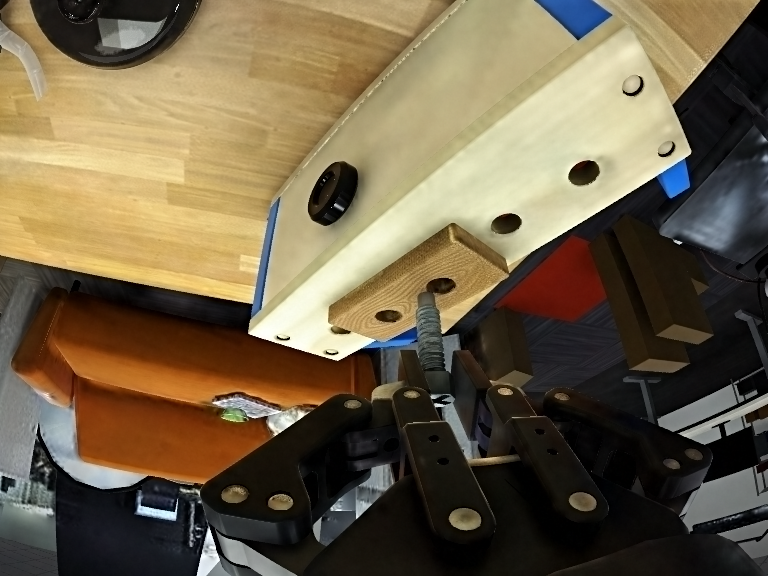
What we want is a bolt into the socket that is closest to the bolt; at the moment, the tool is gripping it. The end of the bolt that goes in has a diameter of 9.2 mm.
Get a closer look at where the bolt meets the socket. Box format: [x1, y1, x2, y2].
[360, 260, 470, 370]
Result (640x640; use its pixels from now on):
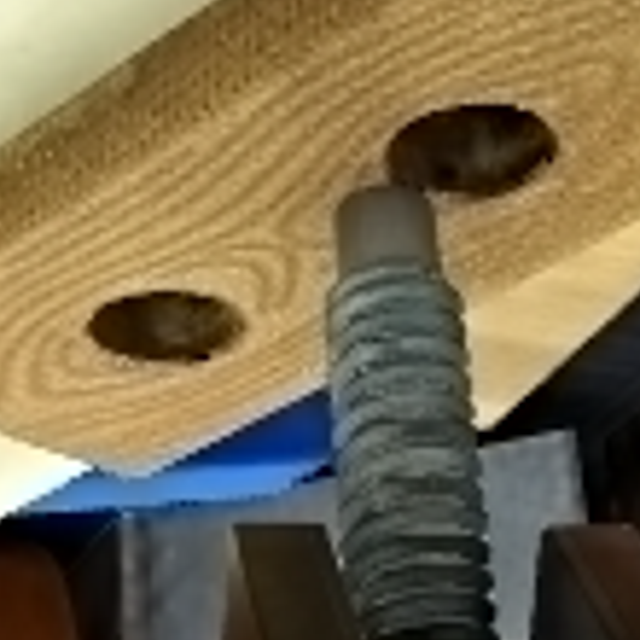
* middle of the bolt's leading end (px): (383, 210)
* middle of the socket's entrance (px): (470, 153)
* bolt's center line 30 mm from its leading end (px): (414, 541)
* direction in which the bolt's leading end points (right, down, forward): [-0.02, -0.81, 0.58]
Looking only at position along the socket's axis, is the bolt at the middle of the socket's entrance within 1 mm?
yes
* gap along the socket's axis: 0 mm
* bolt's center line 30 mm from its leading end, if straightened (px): (416, 549)
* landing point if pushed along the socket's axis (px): (383, 205)
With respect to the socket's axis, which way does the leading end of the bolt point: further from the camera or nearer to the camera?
further
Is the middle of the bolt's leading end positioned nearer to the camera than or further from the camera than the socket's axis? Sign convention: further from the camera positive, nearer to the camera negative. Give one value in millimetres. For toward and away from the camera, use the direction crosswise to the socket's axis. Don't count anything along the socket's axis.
+6
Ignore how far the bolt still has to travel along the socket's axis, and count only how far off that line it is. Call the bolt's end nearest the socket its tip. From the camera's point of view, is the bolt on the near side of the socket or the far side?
The far side.
